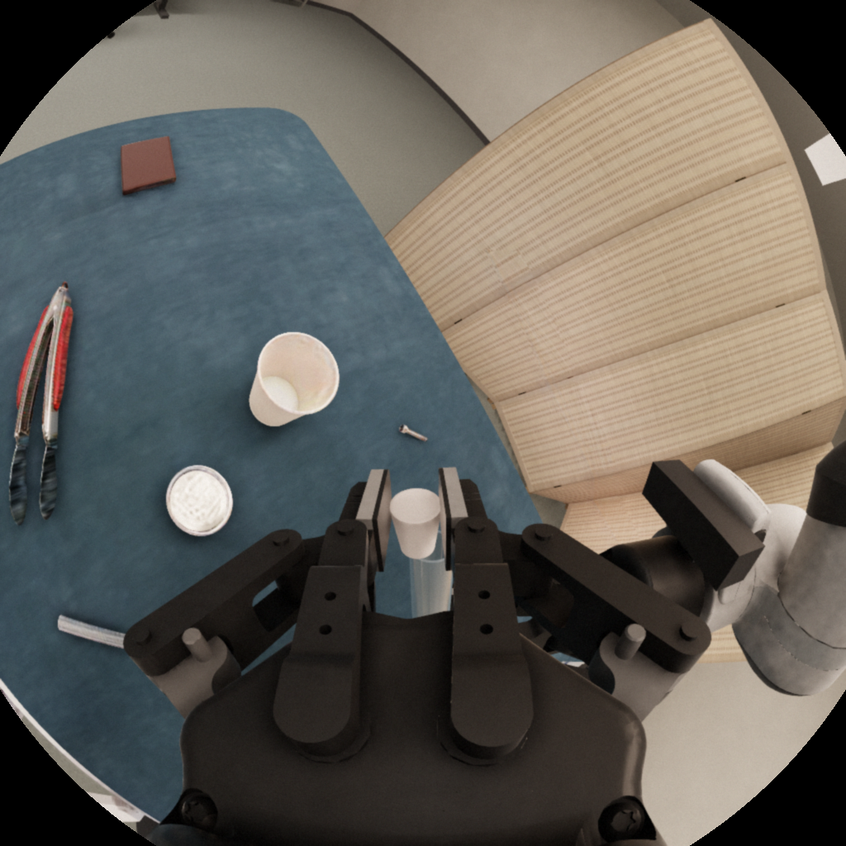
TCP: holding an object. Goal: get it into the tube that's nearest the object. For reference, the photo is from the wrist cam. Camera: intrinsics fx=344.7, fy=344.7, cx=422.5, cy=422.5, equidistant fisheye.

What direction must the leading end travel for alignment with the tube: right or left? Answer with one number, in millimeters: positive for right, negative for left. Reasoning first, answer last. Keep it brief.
Leading end at (417, 546), tube at (432, 544)
Gap along the axis ≈ 0.7 mm
Pushed straight in, it lands at (417, 547)
Its miss has a component of 14.3 px left
Scale that way ≈ 2.24 px/mm
Offset = 14.3 / 2.24 = 6.4 mm
Answer: 6.4
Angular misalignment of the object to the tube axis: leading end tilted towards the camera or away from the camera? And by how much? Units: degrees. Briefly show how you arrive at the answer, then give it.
Leading end at (417, 546)
20 mm back along its center line: (416, 515)
If it were straight, that would be at (417, 512)
The difference has a component of 2.8 px towards the camera
At about 1.56 px/mm, that's 2.8 / 1.56 = 1.8 mm
Its tail end leans asin(1.8 / 20) = 5° that way, so its leading end points away from the camera
Answer: 5° away
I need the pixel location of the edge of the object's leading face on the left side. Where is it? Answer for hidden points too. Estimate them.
(400, 546)
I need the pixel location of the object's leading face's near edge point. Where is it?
(417, 560)
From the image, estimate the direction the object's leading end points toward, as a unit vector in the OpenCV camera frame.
[0.02, 0.87, 0.50]
